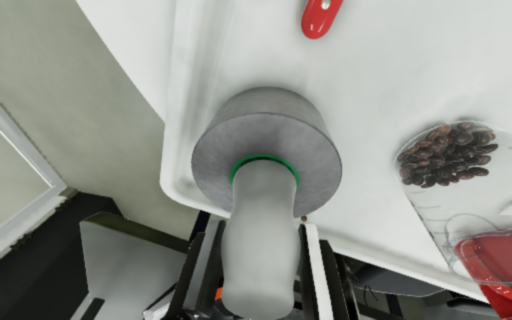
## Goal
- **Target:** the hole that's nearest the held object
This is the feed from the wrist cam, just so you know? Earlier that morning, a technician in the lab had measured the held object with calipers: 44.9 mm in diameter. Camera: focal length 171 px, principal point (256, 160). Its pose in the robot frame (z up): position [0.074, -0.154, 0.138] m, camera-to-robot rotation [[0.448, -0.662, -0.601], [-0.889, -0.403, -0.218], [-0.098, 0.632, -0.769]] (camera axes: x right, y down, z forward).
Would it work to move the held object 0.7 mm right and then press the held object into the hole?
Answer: No. That move goes the wrong way. Tilt the held object's rear end 7.5° away from the camera, pivoting on its leading end. Move the held object 0.7 mm left. Then slide it straight in.
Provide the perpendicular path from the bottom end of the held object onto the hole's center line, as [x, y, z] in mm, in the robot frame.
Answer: [0.0, 0.8, 0.0]
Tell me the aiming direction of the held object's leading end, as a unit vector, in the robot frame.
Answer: [-0.12, -0.04, -0.99]
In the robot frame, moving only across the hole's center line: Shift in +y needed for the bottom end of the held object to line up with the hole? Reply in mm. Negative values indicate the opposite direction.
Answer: +0.8
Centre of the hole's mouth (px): (263, 181)
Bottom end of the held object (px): (264, 186)
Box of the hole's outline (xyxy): [232, 157, 295, 201]
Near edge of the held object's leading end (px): (266, 159)
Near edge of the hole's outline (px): (265, 157)
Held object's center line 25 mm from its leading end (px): (262, 213)
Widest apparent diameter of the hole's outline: 63 px
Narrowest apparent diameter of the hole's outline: 44 px
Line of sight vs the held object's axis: 40.6°
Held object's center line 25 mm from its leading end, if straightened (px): (261, 217)
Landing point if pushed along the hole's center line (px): (264, 182)
